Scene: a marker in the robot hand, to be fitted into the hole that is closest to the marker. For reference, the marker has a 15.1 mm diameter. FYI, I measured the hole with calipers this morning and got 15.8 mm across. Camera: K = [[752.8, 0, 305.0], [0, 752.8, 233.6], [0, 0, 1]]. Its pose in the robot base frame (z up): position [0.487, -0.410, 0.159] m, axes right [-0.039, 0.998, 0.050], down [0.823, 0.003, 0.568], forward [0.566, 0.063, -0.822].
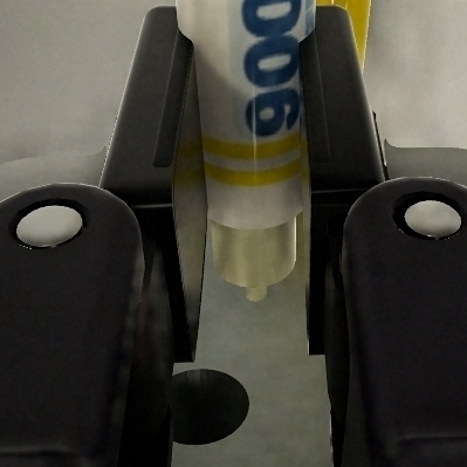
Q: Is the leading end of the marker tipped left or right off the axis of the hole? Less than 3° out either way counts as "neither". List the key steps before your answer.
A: Leading end at (256, 298)
30 mm back along its center line: (250, 123)
If it were straight, that would be at (256, 112)
The difference has a component of 7.2 px left
At about 8.13 px/mm, that's 7.2 / 8.13 = 0.9 mm
Its back end leans asin(0.9 / 30) = 2° that way, so its leading end points right
Final answer: neither
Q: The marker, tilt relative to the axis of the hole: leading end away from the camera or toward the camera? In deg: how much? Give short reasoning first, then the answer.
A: Leading end at (256, 298)
30 mm back along its center line: (250, 123)
If it were straight, that would be at (256, 112)
The difference has a component of 9.9 px toward the camera
At about 3.6 px/mm, that's 9.9 / 3.6 = 2.8 mm
Its back end leans asin(2.8 / 30) = 5° that way, so its leading end points away from the camera
Final answer: Away, 5°
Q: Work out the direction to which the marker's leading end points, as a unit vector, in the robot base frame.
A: [1.00, 0.02, -0.09]
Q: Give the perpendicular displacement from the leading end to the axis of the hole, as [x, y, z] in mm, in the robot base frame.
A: [0.0, -8.9, 3.4]
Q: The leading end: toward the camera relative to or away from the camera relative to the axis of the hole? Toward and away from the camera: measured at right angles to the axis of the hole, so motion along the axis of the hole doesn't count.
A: Away
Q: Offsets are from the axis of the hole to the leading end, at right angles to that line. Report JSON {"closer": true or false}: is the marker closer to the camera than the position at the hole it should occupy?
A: {"closer": false}
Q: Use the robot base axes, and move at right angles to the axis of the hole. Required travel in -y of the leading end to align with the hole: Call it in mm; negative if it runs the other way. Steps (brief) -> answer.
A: Move right ≈ -9.1 mm, along [0.00, 1.00, -0.06]
Move away from the camera ≈ -2.9 mm, along [0.00, -0.06, -1.00]
y: -9.1 × 1.0 + -2.9 × -0.06 = -8.9 mm
Final answer: 8.9
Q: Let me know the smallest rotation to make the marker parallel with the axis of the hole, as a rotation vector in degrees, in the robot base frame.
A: [0, -5, -1]
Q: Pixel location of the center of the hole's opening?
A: (198, 404)
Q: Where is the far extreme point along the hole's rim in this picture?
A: (199, 369)
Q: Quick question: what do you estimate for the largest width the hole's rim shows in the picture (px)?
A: 102 px
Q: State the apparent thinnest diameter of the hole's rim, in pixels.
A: 75 px
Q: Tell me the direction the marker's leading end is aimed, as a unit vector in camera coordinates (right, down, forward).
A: [-0.02, 0.77, 0.64]
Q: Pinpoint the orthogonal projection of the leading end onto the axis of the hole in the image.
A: (193, 313)
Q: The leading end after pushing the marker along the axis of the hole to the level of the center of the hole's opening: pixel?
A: (255, 388)
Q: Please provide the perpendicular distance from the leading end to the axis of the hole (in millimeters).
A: 9.5 mm
